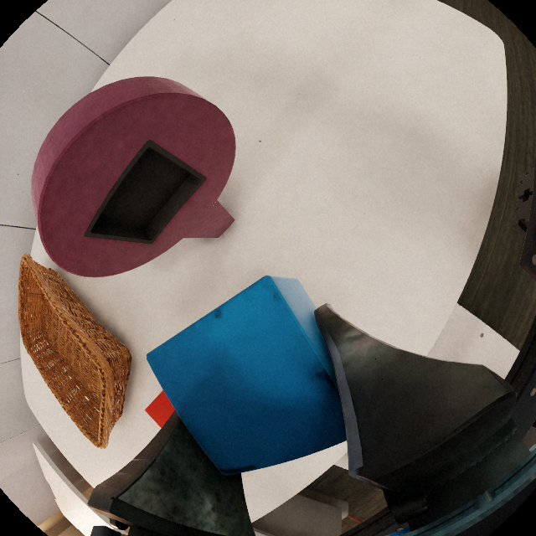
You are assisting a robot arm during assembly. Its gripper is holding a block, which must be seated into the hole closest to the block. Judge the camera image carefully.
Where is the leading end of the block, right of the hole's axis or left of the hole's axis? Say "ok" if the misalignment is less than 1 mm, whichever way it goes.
Left
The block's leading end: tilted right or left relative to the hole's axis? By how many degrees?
Right, 11 deg
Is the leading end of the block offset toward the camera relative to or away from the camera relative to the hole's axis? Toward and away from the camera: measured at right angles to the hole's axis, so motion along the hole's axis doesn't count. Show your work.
Leading end at [229, 312], hole at [149, 202]
Gap along the axis ≈ 78.4 mm
Pushed straight in, it lands at [131, 183]
Its miss has a component of 25.5 px toward the camera
Scale that way ≈ 1.22 px/mm
Offset = 25.5 / 1.22 = 20.9 mm
Final answer: Toward
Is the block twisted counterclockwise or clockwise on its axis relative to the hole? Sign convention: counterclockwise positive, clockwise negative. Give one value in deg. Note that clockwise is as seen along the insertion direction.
-1
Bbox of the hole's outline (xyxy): [89, 146, 202, 240]
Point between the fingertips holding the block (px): [270, 358]
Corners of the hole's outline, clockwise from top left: [148, 146], [202, 180], [151, 240], [89, 232]
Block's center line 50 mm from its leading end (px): [299, 422]
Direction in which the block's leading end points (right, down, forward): [-0.52, -0.83, 0.19]
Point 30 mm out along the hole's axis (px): [176, 239]
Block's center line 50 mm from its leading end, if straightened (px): [318, 407]
